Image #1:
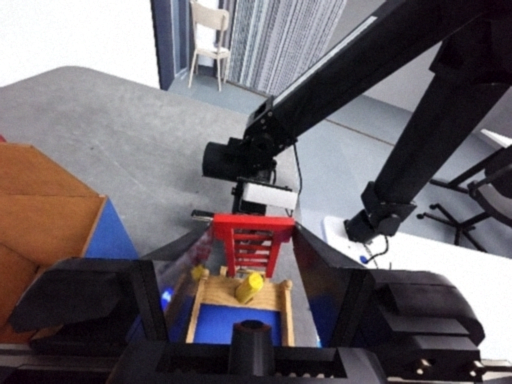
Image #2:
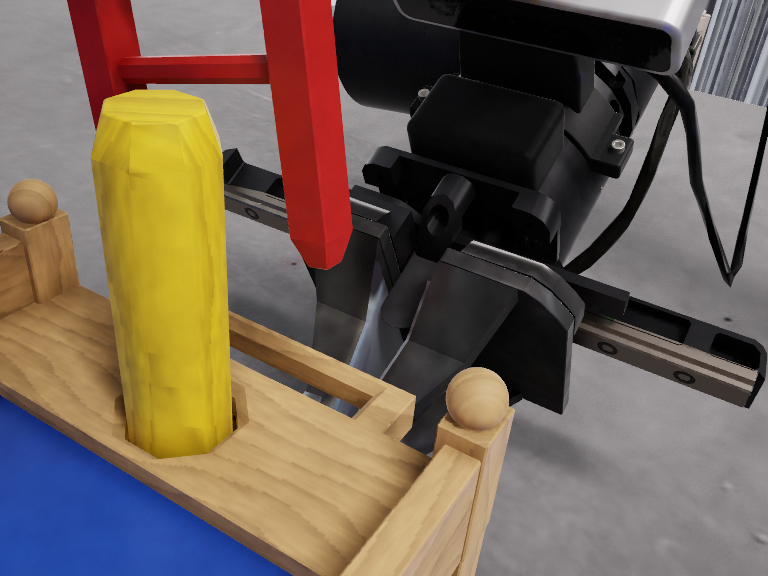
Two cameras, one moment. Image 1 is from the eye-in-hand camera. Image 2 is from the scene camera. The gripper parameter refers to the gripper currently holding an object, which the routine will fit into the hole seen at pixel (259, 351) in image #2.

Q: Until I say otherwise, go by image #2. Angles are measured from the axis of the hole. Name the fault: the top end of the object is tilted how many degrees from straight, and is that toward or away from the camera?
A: 11 degrees away from the camera

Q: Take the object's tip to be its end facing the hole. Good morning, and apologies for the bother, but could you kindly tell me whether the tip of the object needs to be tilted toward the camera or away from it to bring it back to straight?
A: Away

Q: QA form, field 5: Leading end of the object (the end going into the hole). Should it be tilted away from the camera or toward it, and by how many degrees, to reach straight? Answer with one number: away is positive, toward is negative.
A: 11°

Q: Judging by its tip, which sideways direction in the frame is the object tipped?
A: Right

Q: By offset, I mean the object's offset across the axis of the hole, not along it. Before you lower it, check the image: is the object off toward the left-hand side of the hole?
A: Yes

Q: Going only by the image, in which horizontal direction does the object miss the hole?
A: Leftward

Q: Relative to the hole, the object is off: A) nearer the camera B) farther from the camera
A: A

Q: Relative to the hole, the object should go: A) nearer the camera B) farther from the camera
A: B

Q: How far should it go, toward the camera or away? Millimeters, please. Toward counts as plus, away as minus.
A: -7 mm
